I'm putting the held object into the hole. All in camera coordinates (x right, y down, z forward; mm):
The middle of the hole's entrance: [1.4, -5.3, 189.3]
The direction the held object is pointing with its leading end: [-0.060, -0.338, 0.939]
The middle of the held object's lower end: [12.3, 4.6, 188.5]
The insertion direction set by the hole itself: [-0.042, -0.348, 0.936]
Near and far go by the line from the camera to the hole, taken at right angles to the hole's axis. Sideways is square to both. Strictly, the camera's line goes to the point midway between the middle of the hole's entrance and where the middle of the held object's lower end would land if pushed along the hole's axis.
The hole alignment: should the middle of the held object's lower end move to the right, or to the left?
Left
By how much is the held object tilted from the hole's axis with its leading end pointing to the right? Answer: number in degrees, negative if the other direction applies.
-1
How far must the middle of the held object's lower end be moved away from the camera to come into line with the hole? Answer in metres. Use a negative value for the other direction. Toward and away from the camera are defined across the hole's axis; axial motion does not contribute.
-0.0112
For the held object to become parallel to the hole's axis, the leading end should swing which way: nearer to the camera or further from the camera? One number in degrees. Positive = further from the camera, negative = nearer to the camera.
0
